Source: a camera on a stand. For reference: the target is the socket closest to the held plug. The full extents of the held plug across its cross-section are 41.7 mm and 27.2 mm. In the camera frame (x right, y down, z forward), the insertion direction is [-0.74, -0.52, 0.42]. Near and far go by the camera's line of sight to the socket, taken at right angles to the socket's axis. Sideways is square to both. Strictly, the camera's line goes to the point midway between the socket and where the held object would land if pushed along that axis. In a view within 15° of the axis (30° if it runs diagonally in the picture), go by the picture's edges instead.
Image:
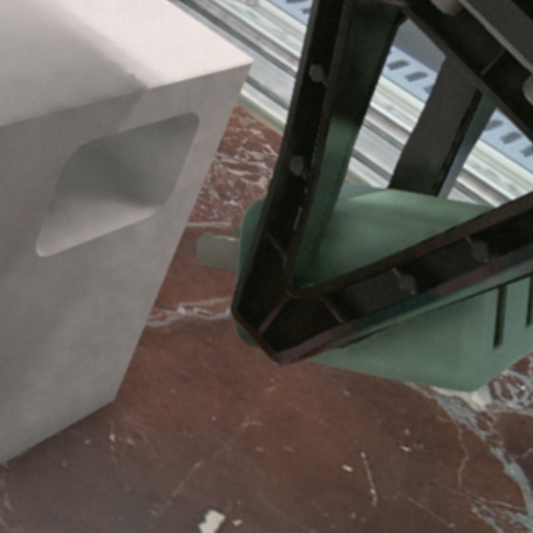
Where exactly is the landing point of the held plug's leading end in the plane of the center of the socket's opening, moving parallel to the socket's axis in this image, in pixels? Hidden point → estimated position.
(124, 172)

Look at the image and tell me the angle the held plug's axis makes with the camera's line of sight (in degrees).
60

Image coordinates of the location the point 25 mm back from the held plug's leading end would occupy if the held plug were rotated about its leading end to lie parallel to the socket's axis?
(312, 320)

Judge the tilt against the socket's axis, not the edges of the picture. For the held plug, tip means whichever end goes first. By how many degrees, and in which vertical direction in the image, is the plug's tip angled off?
23° down

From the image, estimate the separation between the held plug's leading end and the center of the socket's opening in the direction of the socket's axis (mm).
25.8

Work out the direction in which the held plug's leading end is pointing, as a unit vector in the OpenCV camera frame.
[-0.86, -0.10, 0.49]

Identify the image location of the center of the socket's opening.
(121, 181)

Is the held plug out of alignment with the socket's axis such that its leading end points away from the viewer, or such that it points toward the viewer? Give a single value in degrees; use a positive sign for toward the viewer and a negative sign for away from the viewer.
-12

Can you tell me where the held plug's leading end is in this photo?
(215, 243)

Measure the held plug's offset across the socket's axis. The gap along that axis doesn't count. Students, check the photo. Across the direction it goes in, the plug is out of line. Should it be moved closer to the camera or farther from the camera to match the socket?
Farther

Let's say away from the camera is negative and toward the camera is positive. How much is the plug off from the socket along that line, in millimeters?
+1.9 mm

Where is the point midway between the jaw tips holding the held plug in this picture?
(332, 305)

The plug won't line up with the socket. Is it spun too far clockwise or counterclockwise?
It's spun 10° too far clockwise.

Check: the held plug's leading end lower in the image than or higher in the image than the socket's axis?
higher

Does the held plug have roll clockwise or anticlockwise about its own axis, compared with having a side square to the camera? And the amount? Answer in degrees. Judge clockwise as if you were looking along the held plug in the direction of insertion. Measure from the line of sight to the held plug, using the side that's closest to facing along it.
13° anticlockwise

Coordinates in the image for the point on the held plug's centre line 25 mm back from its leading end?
(329, 265)
